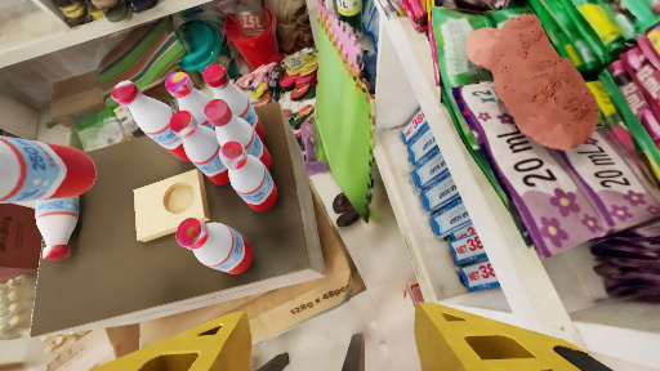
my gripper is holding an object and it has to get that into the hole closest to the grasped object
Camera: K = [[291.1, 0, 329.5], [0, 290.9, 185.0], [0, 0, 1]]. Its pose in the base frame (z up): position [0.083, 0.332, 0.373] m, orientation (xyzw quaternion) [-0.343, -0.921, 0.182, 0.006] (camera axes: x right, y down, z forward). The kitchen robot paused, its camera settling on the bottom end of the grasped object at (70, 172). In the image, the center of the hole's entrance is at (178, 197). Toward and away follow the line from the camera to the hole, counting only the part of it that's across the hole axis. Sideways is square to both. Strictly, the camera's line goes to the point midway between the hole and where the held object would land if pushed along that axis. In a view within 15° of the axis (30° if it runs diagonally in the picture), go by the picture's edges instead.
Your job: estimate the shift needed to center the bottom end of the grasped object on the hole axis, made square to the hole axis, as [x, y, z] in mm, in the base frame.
[-22.1, -7.7, 0.0]

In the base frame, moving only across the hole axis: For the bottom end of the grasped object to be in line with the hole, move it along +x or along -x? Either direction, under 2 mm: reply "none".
-x

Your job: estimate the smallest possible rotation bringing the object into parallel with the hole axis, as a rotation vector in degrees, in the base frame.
[27, 0, 0]

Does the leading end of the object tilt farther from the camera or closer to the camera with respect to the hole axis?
farther

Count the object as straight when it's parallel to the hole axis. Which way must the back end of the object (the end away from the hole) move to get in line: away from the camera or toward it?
Away from the camera

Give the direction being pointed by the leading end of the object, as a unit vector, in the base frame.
[0.00, -0.46, -0.89]

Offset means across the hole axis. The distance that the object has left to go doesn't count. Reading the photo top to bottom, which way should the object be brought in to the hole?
Toward the top

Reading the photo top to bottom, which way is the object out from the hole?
Toward the bottom

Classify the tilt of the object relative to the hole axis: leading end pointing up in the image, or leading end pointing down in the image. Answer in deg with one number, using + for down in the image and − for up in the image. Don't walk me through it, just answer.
-12

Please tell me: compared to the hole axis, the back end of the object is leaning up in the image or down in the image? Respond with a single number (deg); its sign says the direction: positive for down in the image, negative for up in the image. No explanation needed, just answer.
+12

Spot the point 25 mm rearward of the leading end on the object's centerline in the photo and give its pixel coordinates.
(50, 171)

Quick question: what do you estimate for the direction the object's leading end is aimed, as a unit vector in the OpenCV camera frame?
[-0.19, -0.02, 0.98]

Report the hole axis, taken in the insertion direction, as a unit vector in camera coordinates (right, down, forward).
[0.11, 0.34, 0.93]

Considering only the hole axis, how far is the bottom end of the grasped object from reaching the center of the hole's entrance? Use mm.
Unclear at this size: about 115 to 162 mm. A closer look would help.

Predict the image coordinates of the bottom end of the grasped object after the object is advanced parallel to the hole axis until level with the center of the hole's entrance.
(167, 211)
